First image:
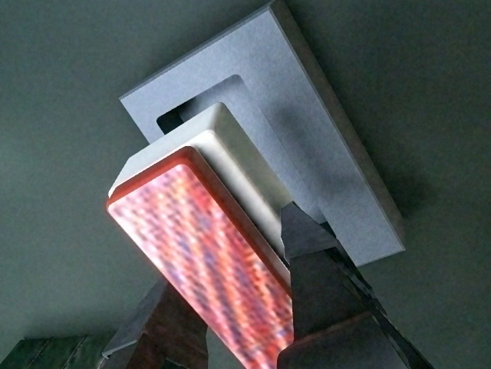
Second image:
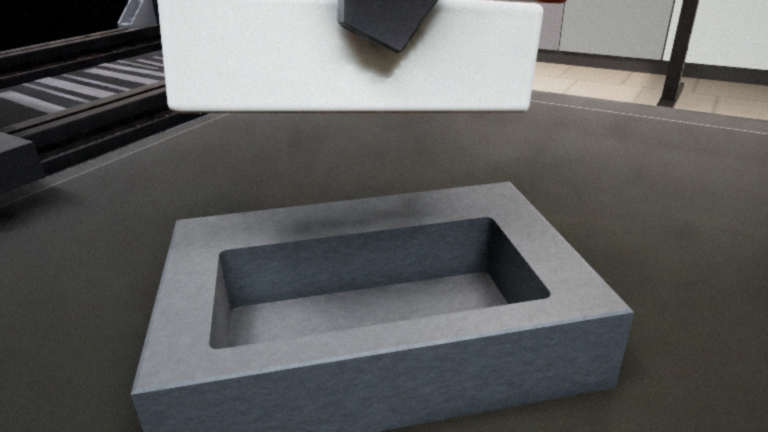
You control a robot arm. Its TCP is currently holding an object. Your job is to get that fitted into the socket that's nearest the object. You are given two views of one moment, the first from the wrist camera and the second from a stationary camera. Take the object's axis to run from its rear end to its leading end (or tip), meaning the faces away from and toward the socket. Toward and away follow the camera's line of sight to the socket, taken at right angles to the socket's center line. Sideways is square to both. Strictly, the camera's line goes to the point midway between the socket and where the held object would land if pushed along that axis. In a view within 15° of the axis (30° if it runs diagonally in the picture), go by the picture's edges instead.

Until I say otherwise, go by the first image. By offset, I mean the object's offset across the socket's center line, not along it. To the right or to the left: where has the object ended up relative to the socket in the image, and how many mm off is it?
To the right, 4.1 mm
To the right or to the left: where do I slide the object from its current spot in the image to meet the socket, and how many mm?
To the left, 4.1 mm
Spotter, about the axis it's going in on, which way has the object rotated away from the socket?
Counterclockwise
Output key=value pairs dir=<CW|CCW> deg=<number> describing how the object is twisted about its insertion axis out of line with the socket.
dir=CCW deg=2
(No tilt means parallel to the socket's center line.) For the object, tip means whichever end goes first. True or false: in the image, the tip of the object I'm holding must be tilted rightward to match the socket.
True
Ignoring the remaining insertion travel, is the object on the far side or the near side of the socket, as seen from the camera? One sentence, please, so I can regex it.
It is on the near side.
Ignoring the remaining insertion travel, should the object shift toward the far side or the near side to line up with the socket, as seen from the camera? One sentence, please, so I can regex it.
It should shift toward the far side.
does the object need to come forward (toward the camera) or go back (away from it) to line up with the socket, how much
back, 9.5 mm
